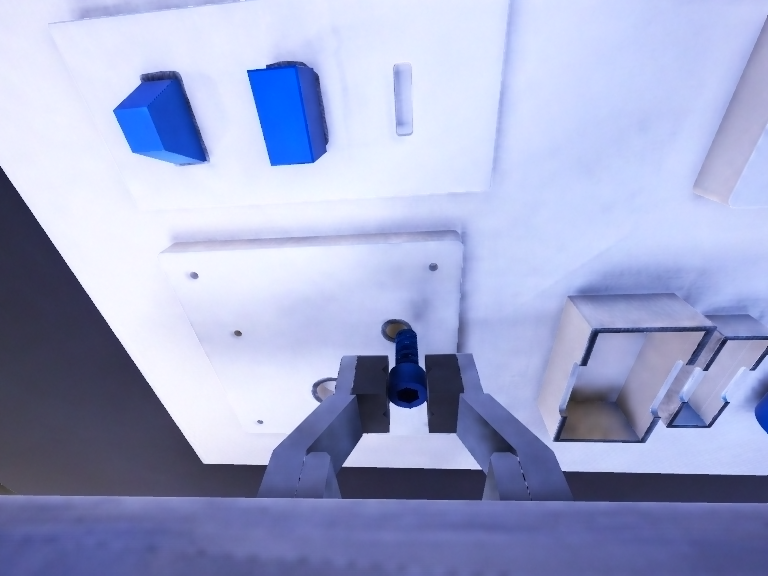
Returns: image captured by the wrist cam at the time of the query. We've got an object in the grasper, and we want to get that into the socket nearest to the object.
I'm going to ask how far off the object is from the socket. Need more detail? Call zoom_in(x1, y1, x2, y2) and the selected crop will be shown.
zoom_in(360, 290, 480, 410)
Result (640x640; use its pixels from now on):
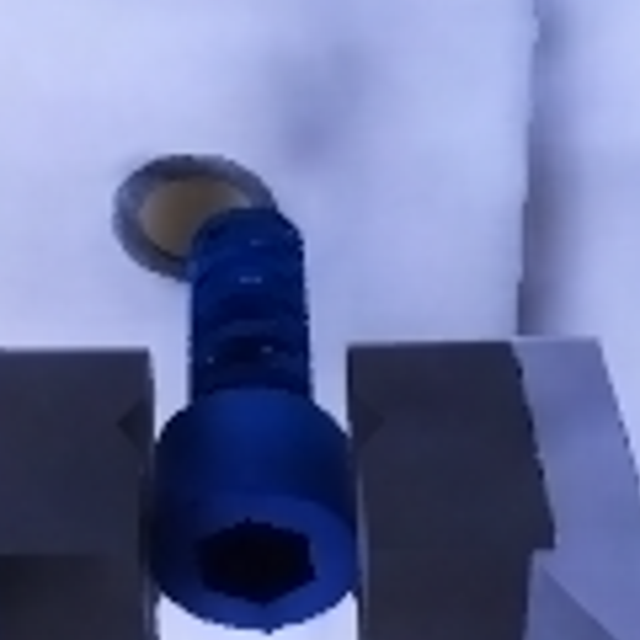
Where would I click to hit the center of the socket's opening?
(197, 221)
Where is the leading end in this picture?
(246, 244)
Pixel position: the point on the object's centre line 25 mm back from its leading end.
(254, 522)
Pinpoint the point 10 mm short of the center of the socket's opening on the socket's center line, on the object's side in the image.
(193, 313)
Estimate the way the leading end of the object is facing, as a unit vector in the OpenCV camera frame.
[0.04, -0.53, 0.85]
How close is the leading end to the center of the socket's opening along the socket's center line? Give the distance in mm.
7.1 mm
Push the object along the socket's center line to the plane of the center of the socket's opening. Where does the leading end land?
(246, 182)
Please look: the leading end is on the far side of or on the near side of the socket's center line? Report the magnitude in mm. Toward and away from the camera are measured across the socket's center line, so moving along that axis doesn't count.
near side, 4.0 mm
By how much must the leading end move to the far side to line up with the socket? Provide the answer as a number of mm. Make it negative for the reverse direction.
4.0
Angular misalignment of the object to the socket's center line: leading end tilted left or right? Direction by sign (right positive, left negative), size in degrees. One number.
-1.1
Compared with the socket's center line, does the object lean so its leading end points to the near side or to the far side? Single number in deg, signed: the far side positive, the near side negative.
0.7
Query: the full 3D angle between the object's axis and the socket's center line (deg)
1.3 degrees
